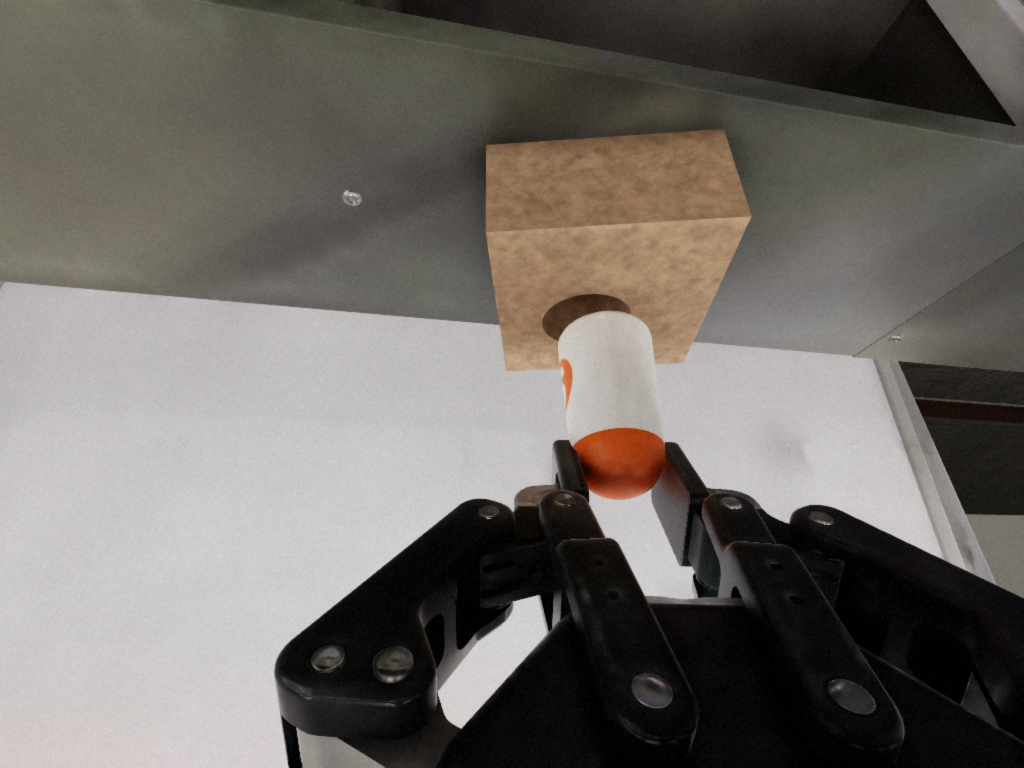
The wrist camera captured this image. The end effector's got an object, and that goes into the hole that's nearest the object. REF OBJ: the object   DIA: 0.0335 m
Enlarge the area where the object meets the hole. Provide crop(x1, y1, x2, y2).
crop(430, 250, 770, 590)
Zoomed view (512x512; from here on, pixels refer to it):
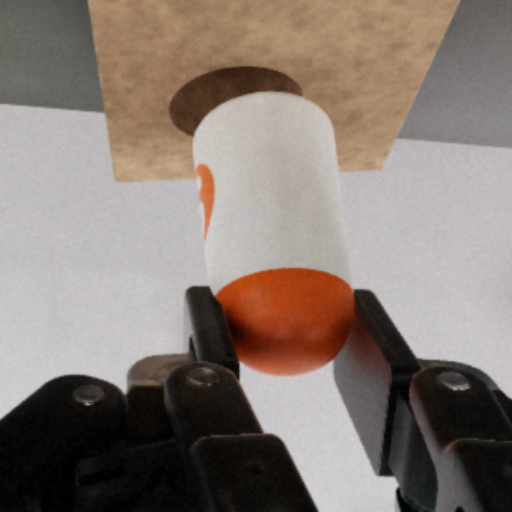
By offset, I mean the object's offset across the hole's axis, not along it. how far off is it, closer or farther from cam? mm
closer, 5.8 mm
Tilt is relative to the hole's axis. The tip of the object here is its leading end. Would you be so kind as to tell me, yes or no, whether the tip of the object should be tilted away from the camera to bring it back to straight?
No
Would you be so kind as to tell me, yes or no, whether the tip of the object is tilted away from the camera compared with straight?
Yes
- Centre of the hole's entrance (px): (235, 107)
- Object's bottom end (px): (261, 134)
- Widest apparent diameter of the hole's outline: 135 px
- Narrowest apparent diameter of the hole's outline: 75 px
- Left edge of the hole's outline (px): (169, 115)
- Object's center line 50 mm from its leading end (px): (283, 319)
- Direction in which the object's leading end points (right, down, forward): [0.01, -0.81, 0.59]
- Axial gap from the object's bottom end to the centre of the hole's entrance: 12.7 mm
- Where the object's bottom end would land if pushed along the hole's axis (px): (256, 91)
